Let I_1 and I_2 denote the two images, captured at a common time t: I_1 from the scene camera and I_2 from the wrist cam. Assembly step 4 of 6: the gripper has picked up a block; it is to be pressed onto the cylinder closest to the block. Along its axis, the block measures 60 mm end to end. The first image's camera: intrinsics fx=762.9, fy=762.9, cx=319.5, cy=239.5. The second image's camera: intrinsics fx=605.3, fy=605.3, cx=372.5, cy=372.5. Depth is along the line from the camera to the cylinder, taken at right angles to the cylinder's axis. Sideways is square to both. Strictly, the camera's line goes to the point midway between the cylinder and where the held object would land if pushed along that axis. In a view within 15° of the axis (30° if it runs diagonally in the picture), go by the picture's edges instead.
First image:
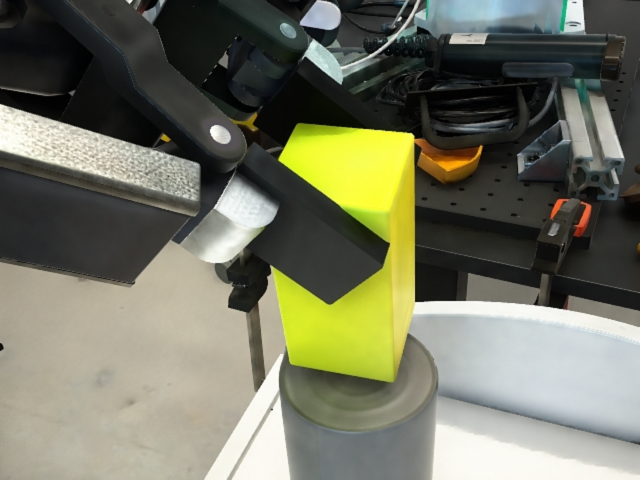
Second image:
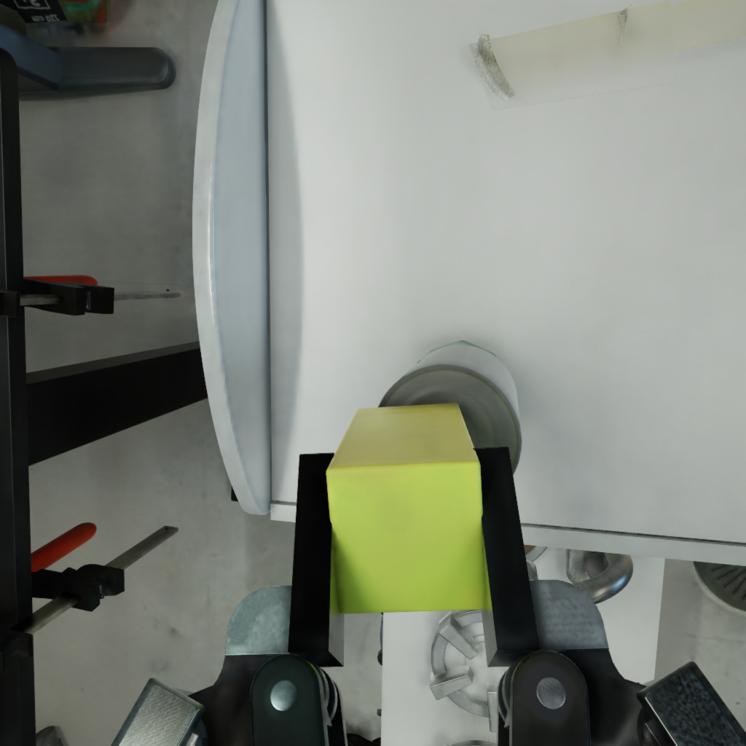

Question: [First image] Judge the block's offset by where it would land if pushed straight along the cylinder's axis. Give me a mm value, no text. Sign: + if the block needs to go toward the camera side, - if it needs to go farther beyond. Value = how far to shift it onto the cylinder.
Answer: 10
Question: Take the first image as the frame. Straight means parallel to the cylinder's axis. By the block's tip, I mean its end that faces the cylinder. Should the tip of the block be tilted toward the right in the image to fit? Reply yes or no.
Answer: no
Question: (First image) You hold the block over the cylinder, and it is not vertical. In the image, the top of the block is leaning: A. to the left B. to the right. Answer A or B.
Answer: A
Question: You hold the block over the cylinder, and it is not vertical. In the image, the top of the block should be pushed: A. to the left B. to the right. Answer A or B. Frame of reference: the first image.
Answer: B
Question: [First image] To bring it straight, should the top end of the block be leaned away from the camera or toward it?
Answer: Lean it 8 degrees away from the camera.
